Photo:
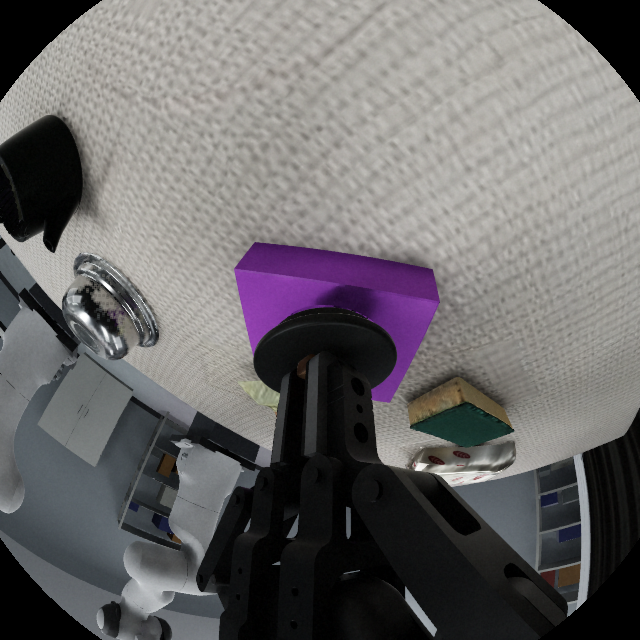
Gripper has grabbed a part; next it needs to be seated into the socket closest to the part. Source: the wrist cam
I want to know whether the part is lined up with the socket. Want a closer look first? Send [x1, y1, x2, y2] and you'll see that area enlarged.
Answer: [140, 160, 500, 520]
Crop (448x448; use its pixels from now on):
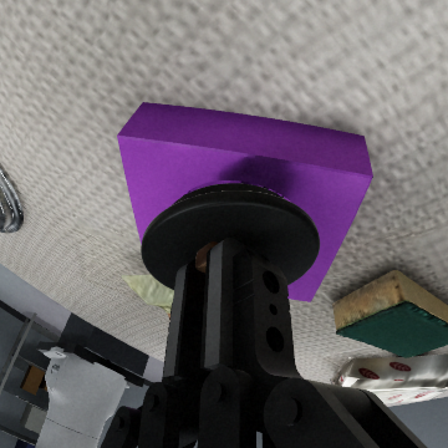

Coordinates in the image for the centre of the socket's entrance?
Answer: (239, 232)

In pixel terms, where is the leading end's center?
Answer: (229, 231)

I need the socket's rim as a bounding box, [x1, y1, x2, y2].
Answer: [174, 180, 308, 270]

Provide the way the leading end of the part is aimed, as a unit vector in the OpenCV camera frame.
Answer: [-0.04, -0.73, 0.68]

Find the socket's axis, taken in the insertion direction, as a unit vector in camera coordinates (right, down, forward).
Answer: [0.20, -0.70, 0.69]

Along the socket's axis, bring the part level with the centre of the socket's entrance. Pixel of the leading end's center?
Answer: (240, 189)

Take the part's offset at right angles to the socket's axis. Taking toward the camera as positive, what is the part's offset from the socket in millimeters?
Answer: 26.4 mm

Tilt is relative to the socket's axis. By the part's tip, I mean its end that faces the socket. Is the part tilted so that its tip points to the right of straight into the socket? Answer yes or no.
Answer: no
